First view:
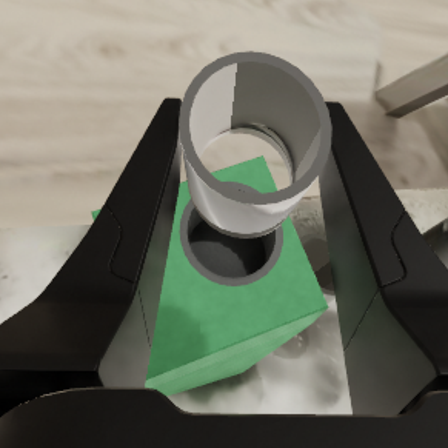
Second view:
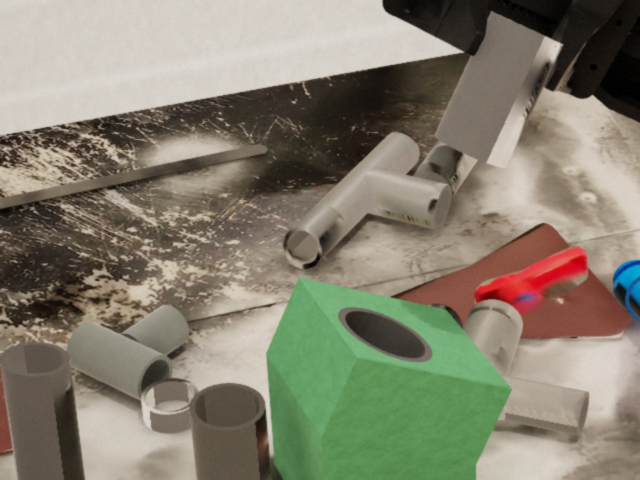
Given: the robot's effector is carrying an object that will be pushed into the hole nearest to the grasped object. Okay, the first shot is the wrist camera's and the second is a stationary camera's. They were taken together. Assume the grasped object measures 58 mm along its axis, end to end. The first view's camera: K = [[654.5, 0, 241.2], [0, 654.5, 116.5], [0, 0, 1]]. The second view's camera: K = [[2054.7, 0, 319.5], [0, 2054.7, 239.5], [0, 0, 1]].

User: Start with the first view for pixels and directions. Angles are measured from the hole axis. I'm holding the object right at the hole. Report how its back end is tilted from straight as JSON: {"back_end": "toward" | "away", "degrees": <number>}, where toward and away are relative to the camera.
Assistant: {"back_end": "toward", "degrees": 10}
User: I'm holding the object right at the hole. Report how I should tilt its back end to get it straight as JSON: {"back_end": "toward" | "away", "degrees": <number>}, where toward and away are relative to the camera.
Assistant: {"back_end": "away", "degrees": 10}
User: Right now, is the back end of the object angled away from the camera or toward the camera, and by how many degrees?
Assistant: Toward the camera, 10 degrees
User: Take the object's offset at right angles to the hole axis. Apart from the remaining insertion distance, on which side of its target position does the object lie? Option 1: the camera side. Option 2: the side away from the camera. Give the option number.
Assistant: 1
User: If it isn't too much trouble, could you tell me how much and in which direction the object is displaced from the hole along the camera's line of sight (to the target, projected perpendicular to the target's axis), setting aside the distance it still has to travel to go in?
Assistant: 11.1 mm toward the camera
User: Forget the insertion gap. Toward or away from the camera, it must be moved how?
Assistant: Away from the camera
